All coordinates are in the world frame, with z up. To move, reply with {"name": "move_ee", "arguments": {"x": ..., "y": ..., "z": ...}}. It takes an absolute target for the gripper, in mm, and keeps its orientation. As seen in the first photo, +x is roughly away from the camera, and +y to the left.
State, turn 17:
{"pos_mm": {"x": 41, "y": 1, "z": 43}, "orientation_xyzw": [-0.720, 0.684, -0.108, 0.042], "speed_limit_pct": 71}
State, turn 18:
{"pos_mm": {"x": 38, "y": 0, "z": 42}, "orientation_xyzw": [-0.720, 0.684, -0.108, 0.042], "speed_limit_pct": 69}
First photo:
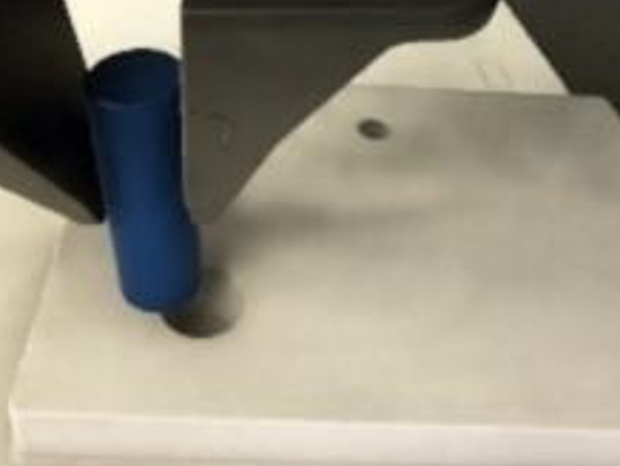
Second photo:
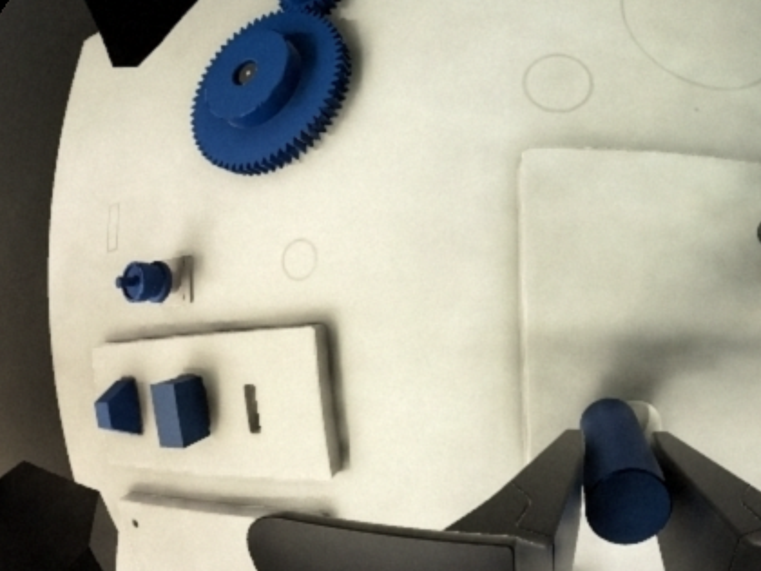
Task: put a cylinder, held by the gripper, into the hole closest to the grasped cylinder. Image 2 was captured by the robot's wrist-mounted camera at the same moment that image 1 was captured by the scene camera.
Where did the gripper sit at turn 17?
{"x": 41, "y": 1, "z": 43}
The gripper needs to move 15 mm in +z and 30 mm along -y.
{"name": "move_ee", "arguments": {"x": 38, "y": -30, "z": 57}}
